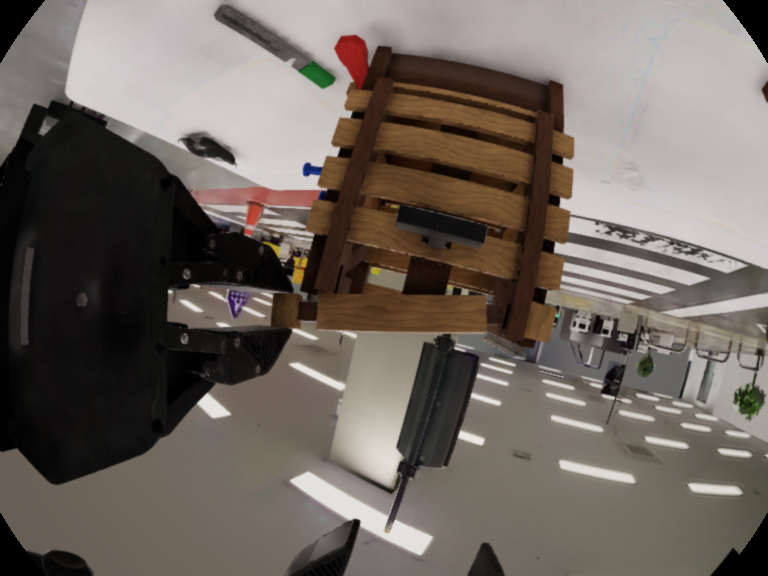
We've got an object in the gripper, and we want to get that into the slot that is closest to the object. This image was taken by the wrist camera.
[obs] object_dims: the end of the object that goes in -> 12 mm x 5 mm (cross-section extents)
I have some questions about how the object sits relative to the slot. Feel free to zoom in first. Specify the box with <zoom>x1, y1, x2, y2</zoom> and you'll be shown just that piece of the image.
<zoom>420, 260, 530, 370</zoom>
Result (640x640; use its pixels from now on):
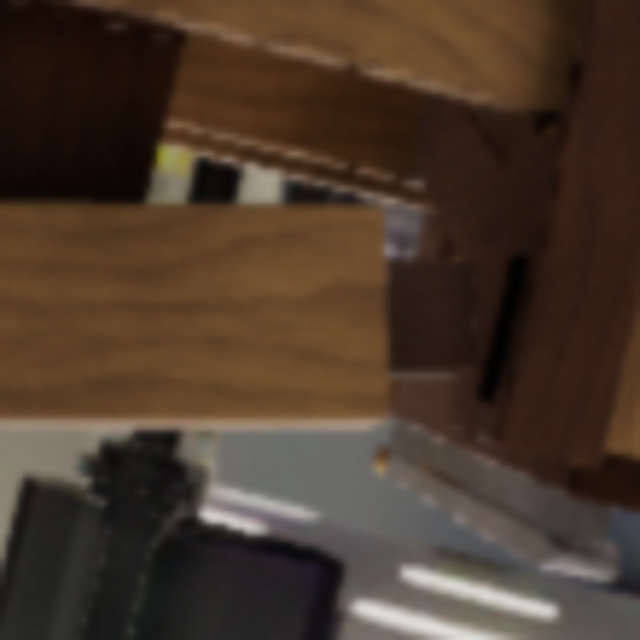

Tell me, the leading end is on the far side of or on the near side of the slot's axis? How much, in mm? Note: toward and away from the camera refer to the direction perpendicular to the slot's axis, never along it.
Unclear from this view: probably between 2 mm to the near side and 8 mm to the far side. I'd look again from closer, or from another side.

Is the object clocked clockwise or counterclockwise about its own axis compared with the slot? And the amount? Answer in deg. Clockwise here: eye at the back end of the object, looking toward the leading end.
10.1 degrees counterclockwise

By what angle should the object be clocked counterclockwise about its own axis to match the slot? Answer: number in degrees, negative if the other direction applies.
-10.1

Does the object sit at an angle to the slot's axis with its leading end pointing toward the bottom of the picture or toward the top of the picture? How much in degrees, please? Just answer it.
13.2 degrees up

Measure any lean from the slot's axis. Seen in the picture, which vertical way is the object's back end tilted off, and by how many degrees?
Down, 13.2°

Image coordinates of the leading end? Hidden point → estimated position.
(472, 317)

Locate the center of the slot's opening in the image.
(503, 328)

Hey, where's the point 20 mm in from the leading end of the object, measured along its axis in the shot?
(286, 317)

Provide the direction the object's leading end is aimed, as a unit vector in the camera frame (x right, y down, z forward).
[0.99, 0.01, -0.11]

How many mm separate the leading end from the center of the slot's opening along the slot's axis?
4 mm

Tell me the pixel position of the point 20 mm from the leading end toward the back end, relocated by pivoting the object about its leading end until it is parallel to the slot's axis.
(291, 273)

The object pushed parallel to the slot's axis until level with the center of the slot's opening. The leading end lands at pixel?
(504, 325)
